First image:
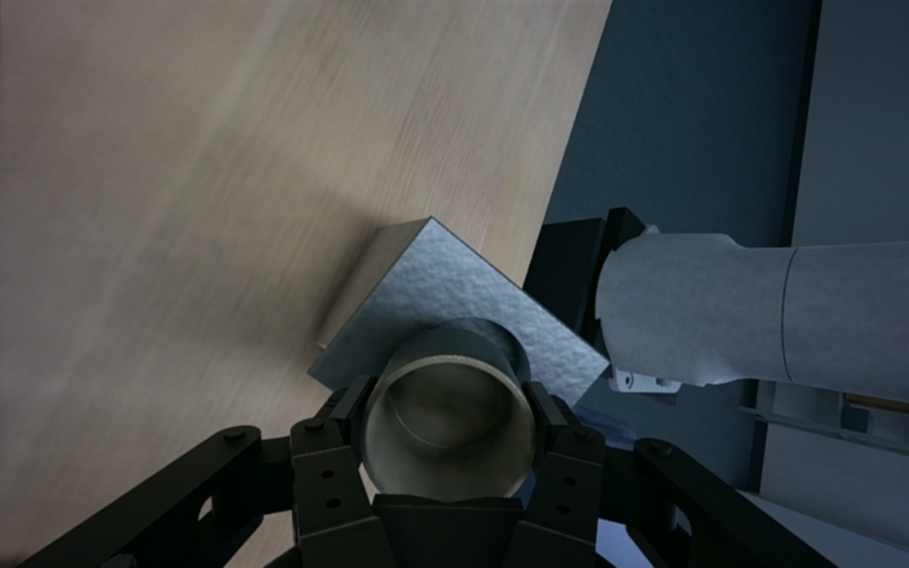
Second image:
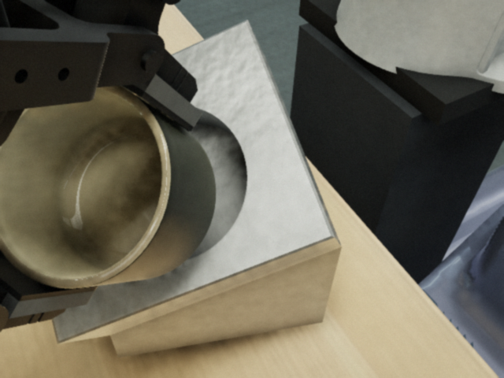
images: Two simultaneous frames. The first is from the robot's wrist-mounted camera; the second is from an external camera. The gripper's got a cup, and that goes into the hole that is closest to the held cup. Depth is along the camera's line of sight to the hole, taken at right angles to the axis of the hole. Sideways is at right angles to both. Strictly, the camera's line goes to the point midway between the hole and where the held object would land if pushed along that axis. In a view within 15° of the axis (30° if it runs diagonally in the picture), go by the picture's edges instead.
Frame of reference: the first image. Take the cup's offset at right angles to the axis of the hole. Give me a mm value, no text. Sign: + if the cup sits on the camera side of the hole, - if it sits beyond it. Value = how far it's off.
2
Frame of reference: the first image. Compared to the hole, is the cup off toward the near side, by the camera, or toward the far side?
Toward the near side, 2 mm.
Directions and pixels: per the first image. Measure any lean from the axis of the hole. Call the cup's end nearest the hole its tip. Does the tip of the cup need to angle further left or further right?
Further left
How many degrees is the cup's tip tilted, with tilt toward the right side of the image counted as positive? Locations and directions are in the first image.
3.8°
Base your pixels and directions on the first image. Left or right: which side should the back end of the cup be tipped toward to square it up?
Right
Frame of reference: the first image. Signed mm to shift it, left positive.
-9 mm
